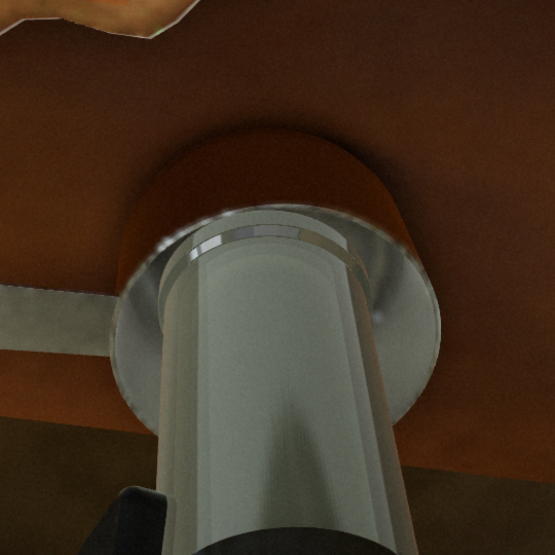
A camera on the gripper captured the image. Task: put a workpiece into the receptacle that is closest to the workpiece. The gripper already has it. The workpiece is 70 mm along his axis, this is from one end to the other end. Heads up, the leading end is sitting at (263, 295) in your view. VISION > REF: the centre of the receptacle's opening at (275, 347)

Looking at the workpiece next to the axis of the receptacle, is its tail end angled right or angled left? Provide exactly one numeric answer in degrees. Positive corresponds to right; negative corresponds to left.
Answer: -2
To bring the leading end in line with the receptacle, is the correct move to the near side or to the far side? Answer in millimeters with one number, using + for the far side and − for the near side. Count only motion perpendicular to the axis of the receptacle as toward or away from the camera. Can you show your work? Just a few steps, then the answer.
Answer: Leading end at (263, 295), receptacle at (275, 347)
Gap along the axis ≈ 1.3 mm
Pushed straight in, it lands at (263, 290)
Its miss has a component of 58.2 px to the near side
Scale that way ≈ 5.03 px/mm
Offset = 58.2 / 5.03 = 11.6 mm
Answer: +11.6
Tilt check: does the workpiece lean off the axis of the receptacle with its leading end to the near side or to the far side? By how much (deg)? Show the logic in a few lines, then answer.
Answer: If it were straight, the workpiece would be seen about 36° from end-on
It's seen about 39° from end-on
Its tail end leans 39 - 36 = 3° to the far side, so its leading end points to the near side
Answer: 3 degrees to the near side
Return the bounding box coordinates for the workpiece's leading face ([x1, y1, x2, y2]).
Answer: [159, 208, 368, 372]
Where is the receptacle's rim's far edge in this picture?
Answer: (292, 466)
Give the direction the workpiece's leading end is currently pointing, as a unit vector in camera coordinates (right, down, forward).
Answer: [-0.01, -0.53, 0.85]
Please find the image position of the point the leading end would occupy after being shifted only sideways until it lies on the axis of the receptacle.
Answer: (276, 352)
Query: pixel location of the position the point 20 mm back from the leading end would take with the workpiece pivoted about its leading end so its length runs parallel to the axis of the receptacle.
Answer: (275, 378)
